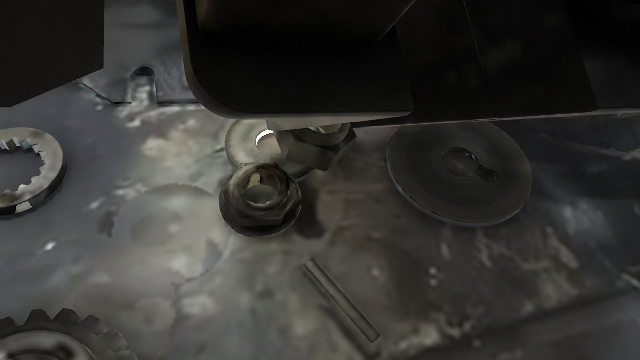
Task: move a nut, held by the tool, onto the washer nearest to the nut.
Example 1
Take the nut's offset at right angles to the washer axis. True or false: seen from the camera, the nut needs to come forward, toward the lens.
False

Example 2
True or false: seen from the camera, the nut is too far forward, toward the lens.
True

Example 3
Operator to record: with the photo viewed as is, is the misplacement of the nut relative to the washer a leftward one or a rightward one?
Rightward

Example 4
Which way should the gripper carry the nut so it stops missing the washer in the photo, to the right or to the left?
It should carry it to the left.

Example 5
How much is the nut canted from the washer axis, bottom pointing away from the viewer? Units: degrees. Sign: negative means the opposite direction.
0

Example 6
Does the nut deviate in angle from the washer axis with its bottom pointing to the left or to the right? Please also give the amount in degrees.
Left, 12 deg

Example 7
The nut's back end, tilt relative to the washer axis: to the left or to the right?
Right
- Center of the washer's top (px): (275, 141)
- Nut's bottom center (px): (310, 139)
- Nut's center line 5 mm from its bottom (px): (315, 127)
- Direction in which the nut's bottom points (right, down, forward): [-0.29, 0.58, 0.76]
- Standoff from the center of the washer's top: 5.3 mm
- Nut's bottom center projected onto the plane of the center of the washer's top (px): (309, 151)
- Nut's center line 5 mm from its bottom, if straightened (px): (311, 127)
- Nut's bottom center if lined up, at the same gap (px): (275, 129)
